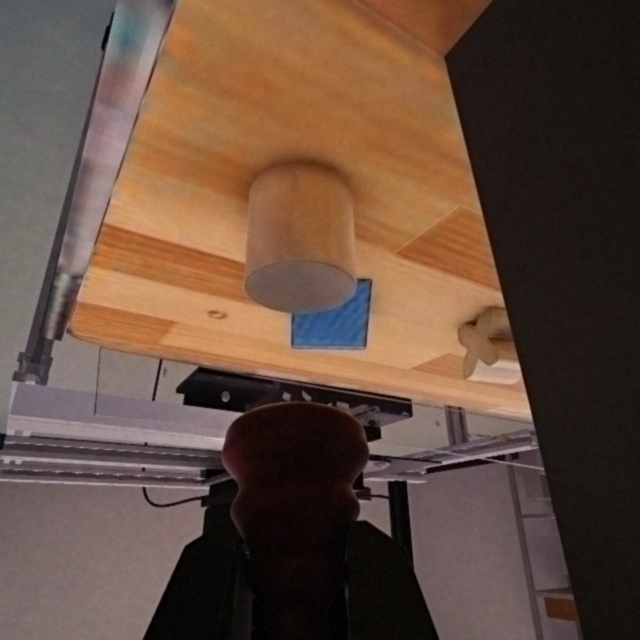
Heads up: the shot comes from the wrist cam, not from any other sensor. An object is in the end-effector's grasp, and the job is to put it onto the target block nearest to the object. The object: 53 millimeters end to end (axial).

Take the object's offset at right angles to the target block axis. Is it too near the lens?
No
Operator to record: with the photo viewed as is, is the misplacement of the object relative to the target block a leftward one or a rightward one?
Leftward
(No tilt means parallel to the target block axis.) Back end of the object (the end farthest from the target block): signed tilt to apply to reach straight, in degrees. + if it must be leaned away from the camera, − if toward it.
10°
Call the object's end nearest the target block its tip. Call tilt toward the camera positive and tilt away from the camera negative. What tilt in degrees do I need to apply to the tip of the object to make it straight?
+10°
